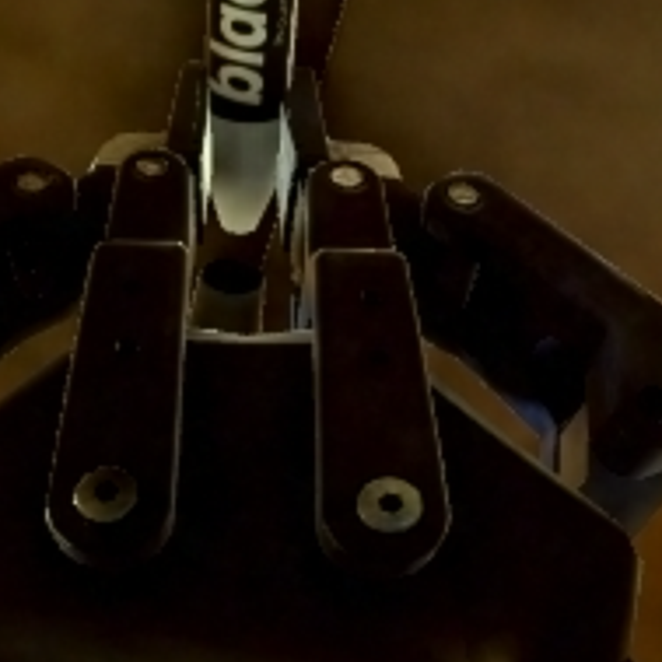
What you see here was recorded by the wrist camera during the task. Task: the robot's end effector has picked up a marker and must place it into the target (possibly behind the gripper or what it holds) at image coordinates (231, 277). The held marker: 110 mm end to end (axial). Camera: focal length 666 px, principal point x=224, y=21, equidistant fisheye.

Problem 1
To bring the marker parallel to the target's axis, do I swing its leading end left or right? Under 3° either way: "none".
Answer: left
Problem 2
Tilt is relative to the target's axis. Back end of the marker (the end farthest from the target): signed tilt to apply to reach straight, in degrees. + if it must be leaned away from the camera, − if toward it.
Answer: 5.5°
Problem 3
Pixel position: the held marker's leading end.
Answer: x=239, y=223
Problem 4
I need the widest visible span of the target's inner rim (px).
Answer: 63 px
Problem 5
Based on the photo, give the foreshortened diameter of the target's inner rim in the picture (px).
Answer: 33 px
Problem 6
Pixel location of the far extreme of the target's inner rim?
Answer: x=234, y=261
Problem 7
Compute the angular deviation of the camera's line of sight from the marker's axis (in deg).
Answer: 57.4°
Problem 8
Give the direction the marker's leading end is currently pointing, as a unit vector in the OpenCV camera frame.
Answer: [-0.04, 0.96, 0.26]
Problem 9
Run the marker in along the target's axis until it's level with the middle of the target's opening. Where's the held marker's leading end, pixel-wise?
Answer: x=231, y=277
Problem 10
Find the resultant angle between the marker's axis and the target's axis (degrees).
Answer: 6.6°
